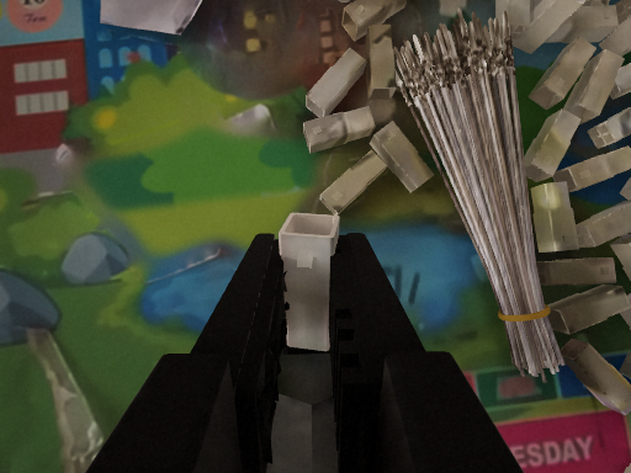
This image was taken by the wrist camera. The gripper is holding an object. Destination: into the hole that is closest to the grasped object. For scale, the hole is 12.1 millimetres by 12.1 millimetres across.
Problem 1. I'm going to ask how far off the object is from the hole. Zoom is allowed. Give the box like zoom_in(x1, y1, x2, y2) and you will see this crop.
zoom_in(200, 140, 460, 400)
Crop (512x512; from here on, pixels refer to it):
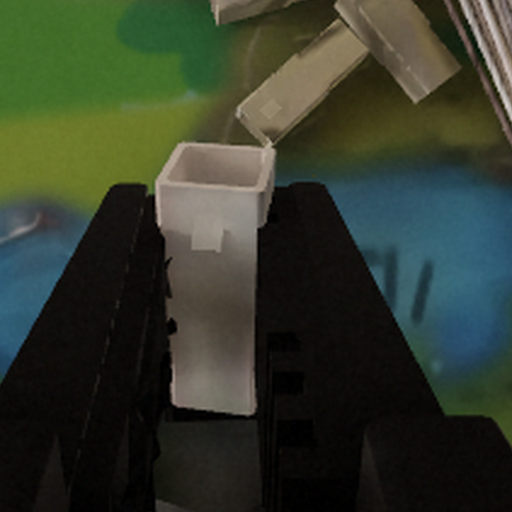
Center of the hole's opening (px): (217, 393)
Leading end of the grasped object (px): (219, 381)
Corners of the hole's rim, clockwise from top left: (167, 371), (265, 369), (275, 419), (159, 422)
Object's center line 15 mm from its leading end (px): (219, 266)
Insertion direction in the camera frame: [0.01, 0.99, 0.17]
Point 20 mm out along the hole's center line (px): (214, 220)
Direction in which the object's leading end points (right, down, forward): [0.00, 0.89, 0.45]

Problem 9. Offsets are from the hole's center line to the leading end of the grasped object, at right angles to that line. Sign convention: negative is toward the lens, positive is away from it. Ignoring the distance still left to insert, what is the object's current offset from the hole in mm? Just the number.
-2

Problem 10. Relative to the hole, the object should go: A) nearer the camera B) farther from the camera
B

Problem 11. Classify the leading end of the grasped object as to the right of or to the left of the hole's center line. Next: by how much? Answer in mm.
0 mm

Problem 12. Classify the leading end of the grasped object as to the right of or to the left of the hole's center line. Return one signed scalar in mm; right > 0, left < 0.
0

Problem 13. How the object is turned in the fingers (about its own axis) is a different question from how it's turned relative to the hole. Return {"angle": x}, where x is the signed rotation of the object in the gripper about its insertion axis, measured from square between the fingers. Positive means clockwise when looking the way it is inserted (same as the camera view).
{"angle": 10}

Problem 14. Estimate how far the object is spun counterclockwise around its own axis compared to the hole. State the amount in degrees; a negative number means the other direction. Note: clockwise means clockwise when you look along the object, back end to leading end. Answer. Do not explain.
-11

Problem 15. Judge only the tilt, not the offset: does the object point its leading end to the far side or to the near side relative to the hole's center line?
Far side

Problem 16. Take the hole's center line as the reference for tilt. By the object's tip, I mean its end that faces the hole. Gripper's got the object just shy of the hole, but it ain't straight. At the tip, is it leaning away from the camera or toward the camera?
Away

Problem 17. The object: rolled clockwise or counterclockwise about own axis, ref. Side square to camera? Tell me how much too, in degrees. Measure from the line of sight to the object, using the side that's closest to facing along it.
11 deg clockwise
